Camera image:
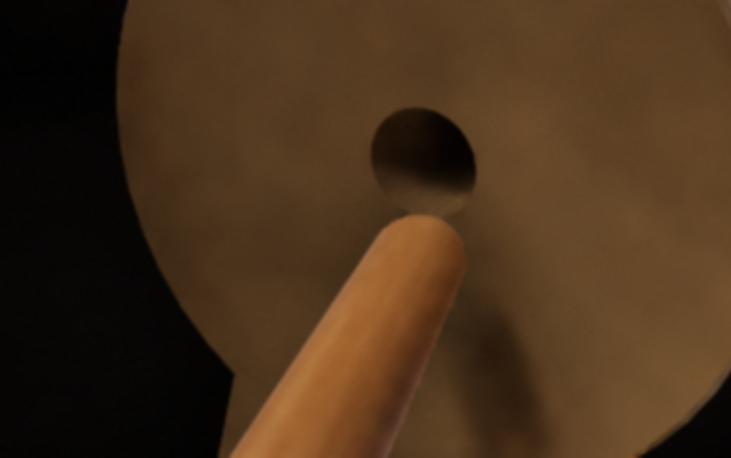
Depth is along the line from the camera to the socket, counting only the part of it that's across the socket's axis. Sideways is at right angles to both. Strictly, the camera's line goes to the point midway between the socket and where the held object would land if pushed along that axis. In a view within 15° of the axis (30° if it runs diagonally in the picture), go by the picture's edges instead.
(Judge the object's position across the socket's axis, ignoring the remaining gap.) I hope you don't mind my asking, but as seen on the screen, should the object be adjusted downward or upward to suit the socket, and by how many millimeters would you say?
Upward, 4 mm
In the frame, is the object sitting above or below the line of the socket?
Below
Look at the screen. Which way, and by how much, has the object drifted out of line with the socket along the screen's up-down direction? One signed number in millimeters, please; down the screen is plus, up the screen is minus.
+4 mm
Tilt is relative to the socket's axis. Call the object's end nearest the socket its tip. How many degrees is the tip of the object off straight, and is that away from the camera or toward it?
12°, away from the camera
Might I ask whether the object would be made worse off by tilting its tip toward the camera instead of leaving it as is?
No
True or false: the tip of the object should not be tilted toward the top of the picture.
True
